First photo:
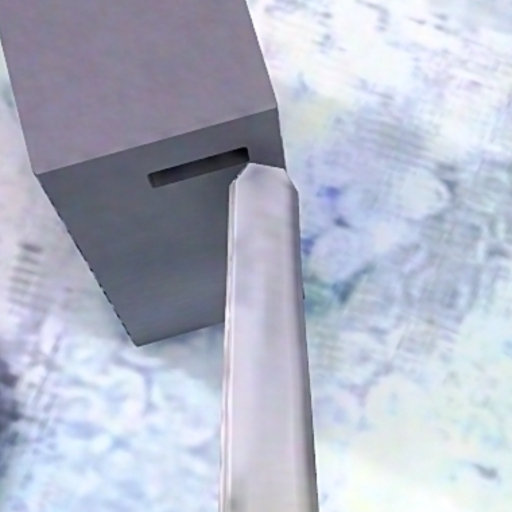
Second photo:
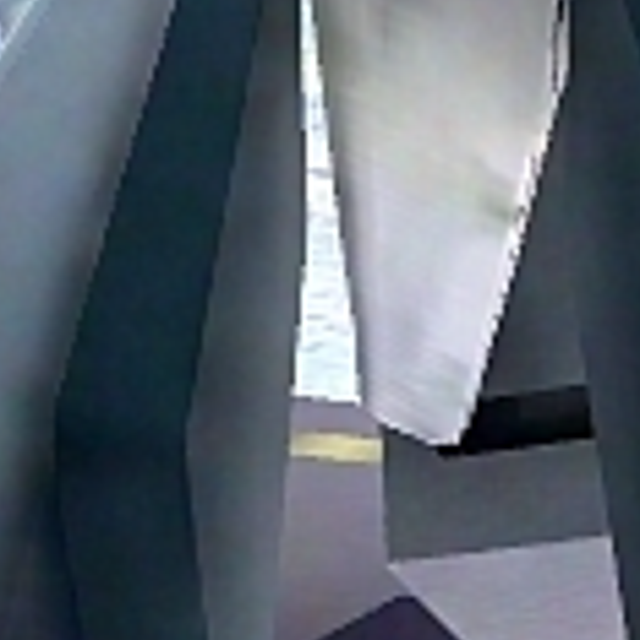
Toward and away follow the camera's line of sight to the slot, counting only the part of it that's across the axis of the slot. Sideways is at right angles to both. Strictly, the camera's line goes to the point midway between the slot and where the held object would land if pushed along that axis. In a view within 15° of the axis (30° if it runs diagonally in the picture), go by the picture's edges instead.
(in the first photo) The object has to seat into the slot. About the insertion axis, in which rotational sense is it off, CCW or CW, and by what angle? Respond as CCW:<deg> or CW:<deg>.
CW:29.3
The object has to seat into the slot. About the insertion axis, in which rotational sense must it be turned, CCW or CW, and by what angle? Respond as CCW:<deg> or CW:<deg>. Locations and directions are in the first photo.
CCW:29.3
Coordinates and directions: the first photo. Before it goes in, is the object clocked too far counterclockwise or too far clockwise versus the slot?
clockwise
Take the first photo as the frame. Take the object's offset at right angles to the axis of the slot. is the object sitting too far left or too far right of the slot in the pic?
too far right
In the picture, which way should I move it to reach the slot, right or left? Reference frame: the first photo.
left
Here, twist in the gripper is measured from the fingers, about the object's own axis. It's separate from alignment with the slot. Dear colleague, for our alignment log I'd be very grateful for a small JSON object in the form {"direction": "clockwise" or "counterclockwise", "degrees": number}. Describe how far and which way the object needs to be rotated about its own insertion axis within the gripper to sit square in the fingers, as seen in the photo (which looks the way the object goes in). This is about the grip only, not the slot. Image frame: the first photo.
{"direction": "counterclockwise", "degrees": 26.5}
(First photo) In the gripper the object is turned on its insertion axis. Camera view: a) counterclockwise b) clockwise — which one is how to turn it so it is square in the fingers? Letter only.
a
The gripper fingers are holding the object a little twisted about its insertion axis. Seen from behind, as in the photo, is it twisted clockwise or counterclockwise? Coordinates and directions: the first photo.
Clockwise
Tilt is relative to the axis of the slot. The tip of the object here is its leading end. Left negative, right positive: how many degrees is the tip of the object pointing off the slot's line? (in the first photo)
14.4°
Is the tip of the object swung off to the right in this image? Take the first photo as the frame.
Yes.
